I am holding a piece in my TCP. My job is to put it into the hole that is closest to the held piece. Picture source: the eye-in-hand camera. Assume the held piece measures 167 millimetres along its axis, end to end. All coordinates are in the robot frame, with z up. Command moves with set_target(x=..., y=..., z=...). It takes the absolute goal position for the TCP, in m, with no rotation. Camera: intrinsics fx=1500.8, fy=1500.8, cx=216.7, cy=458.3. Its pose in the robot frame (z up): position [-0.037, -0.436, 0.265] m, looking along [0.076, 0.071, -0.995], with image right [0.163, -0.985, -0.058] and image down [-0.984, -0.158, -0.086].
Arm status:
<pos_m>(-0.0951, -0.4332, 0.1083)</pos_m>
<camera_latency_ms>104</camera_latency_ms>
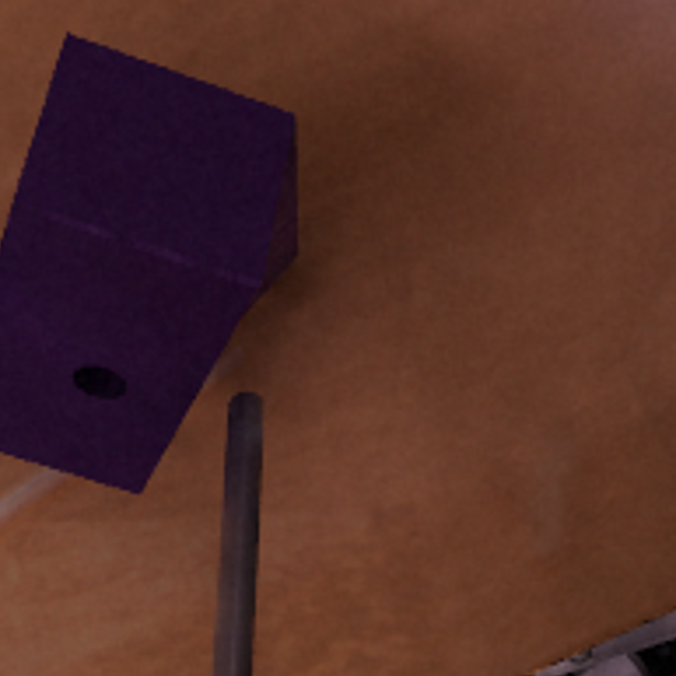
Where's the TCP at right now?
(-0.0951, -0.4332, 0.1083)
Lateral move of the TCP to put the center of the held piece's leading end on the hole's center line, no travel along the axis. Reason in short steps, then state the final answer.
Now at (-0.0951, -0.4332, 0.1083)
Move by (-0.0018, 0.0198, -0.0036)
x: -0.0951 - 0.0018 = -0.0969
y: -0.4332 + 0.0198 = -0.4134
z: 0.1083 - 0.0036 = 0.1047
=> set_target(x=-0.0969, y=-0.4134, z=0.1047)
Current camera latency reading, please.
104 ms
